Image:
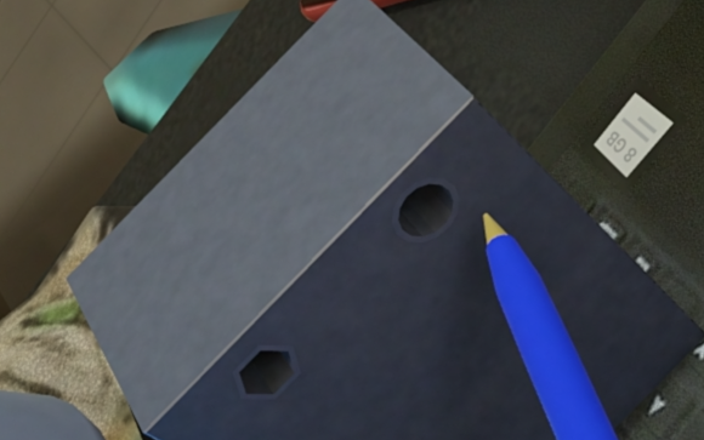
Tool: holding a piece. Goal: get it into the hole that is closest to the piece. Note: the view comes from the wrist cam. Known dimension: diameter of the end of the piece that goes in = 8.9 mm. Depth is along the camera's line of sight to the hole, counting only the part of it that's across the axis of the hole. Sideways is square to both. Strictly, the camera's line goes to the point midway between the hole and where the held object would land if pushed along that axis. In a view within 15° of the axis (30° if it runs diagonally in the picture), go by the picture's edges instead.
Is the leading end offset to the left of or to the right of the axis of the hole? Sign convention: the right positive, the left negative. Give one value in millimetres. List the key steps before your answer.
Leading end at (485, 215), hole at (426, 210)
Gap along the axis ≈ 10.3 mm
Pushed straight in, it lands at (461, 190)
Its miss has a component of 39.9 px to the right
Scale that way ≈ 5.12 px/mm
Offset = 39.9 / 5.12 = 7.8 mm
=> 7.8
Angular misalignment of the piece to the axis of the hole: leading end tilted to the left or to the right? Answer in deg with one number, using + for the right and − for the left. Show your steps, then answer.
Leading end at (485, 215)
50 mm back along its center line: (564, 392)
If it were straight, that would be at (624, 360)
The difference has a component of 65.8 px to the left
At about 6.03 px/mm, that's 65.8 / 6.03 = 10.9 mm
Its back end leans asin(10.9 / 50) = 13° that way, so its leading end points to the right
=> 13
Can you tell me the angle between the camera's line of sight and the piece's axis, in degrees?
40 degrees
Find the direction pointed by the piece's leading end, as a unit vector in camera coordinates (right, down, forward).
[-0.30, -0.61, 0.73]
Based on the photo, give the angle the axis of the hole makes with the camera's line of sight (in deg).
40 degrees
